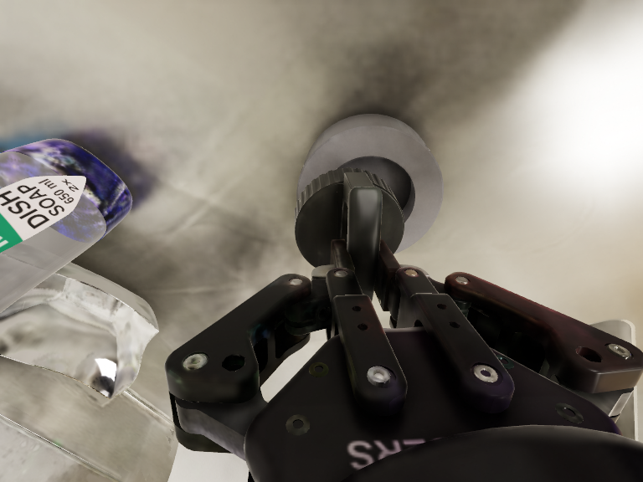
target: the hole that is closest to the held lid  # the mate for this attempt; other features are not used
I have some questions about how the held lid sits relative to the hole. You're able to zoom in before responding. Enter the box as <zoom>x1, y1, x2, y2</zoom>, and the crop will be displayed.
<zoom>210, 70, 470, 330</zoom>
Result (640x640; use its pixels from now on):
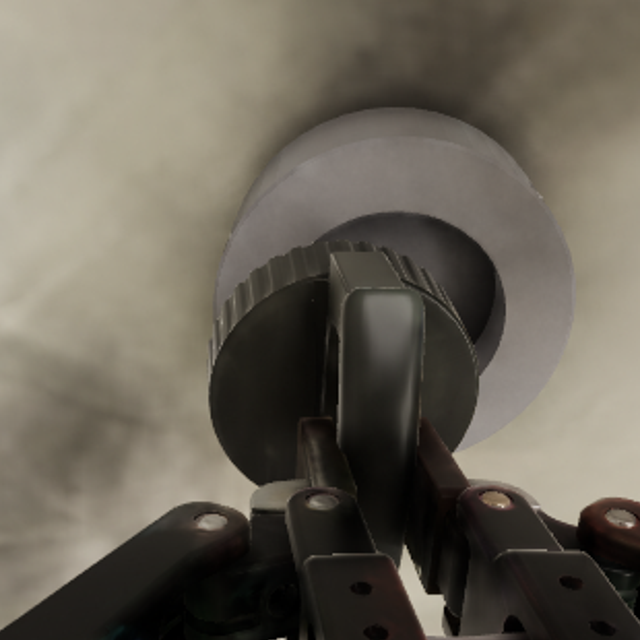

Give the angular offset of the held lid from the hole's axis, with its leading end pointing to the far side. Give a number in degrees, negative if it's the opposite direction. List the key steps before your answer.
If it were straight, the held lid would be seen about 29° from end-on
It's seen about 28° from end-on
Its back end leans 29 - 28 = 1° to the near side, so its leading end points to the far side
So: 1

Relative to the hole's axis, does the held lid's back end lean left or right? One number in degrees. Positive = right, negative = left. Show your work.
Leading end at [334, 362]
50 mm back along its center line: [363, 465]
If it were straight, that would be at [331, 473]
The difference has a component of 31.8 px right
At about 4.6 px/mm, that's 31.8 / 4.6 = 6.9 mm
Its back end leans asin(6.9 / 50) = 8° that way, so its leading end points left
So: 8

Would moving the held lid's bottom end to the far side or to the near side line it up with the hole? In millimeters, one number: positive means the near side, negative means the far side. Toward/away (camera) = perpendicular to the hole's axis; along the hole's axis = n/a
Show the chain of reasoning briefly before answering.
Leading end at [334, 362], hole at [389, 322]
Gap along the axis ≈ 35.3 mm
Pushed straight in, it lands at [335, 307]
Its miss has a component of 17.8 px to the near side
Scale that way ≈ 2.93 px/mm
Offset = 17.8 / 2.93 = 6.1 mm
So: -6.1

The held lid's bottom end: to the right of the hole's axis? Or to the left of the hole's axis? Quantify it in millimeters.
Left, 16.7 mm

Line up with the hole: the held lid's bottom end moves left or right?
Right

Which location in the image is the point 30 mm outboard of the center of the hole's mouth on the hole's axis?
[395, 369]
